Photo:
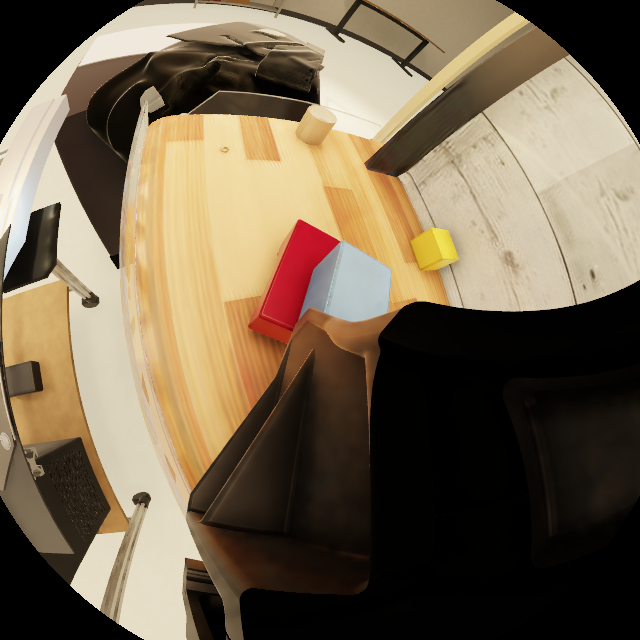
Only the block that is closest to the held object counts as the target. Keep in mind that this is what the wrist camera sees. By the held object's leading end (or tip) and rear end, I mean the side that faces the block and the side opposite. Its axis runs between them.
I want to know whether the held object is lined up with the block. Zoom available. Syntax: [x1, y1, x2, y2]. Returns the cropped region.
[120, 110, 510, 500]
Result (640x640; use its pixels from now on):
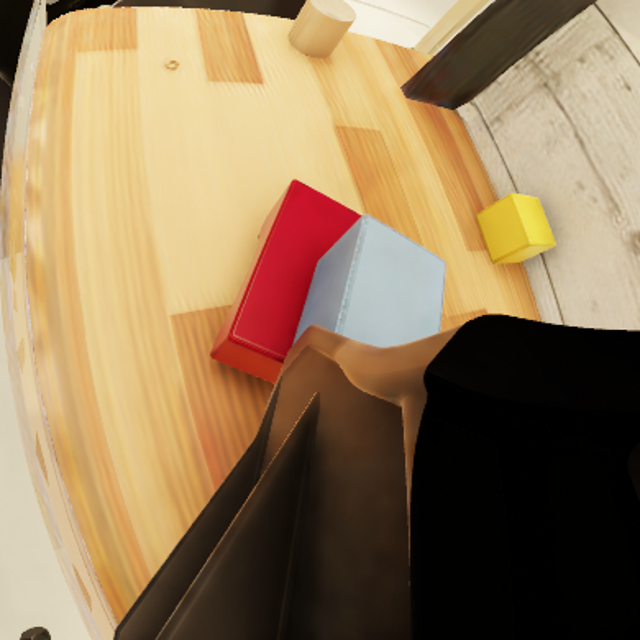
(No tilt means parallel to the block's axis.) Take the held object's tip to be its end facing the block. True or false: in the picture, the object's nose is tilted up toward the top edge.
False
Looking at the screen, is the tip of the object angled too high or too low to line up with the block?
Too low
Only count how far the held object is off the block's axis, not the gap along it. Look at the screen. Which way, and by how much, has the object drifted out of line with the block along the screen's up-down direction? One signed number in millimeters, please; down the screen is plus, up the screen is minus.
+30.2 mm
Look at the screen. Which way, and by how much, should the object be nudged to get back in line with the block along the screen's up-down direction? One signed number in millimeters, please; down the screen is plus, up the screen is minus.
-30.2 mm
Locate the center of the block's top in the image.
(306,267)
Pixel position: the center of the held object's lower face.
(334,365)
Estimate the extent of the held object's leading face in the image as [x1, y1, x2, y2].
[260, 260, 390, 483]
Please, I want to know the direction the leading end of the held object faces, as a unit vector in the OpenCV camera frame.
[-0.47, 0.30, 0.83]
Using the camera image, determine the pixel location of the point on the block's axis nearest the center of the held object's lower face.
(312,262)
